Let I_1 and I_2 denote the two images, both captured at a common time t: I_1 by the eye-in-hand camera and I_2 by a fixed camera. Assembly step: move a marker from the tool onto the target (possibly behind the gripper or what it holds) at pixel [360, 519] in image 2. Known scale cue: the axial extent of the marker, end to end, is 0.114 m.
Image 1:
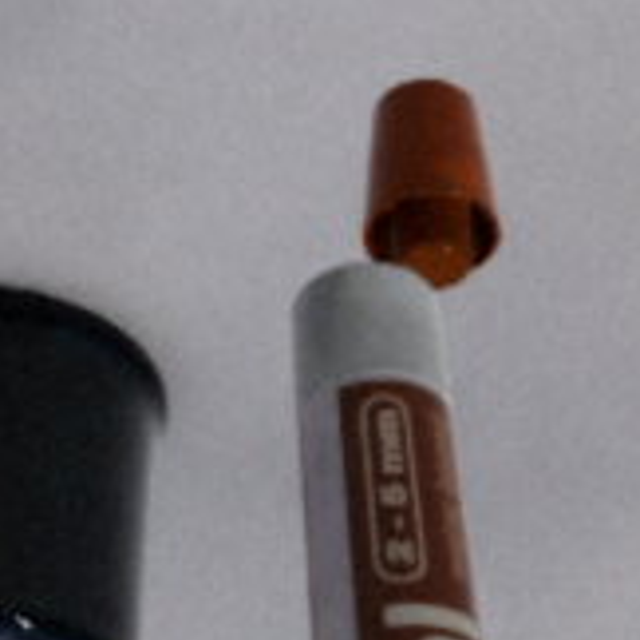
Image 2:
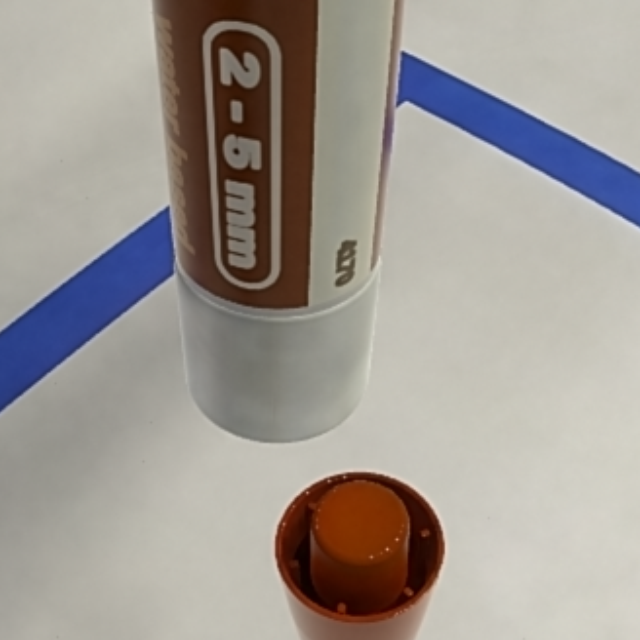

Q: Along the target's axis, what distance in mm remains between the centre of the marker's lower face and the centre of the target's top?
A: 13.0 mm

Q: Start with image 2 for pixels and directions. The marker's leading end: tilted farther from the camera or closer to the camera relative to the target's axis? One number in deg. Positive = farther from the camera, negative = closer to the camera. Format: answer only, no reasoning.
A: -3

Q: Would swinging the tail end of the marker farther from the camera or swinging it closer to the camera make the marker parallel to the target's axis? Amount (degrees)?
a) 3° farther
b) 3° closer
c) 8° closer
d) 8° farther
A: b

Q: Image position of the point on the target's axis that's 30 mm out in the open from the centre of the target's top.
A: (363, 326)

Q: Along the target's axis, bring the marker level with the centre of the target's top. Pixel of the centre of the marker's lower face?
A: (284, 446)

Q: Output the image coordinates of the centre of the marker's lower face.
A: (277, 371)

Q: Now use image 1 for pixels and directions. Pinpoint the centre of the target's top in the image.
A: (433, 268)

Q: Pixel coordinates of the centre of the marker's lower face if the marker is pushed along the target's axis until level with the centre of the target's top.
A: (362, 229)

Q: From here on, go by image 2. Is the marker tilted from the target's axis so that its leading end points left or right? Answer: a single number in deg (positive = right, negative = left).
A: -4

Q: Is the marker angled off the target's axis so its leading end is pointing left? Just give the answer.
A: yes

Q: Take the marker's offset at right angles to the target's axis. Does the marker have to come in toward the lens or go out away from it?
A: in

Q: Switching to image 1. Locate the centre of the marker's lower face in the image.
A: (364, 311)

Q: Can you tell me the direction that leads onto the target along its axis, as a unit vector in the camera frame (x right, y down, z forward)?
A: [-0.04, -0.86, 0.51]

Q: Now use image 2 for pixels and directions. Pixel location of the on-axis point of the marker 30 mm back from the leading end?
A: (278, 110)

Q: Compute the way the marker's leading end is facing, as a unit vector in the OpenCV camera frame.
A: [0.01, 0.59, 0.81]

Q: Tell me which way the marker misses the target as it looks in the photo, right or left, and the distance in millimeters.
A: Left, 7.5 millimeters

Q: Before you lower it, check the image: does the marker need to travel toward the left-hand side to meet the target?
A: No

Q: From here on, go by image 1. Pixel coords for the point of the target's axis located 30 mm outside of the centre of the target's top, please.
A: (444, 467)

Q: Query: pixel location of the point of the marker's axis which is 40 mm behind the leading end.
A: (393, 606)

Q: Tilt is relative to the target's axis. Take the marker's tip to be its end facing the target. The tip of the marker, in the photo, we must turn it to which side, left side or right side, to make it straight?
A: right

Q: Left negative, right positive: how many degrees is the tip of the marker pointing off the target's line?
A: -3°
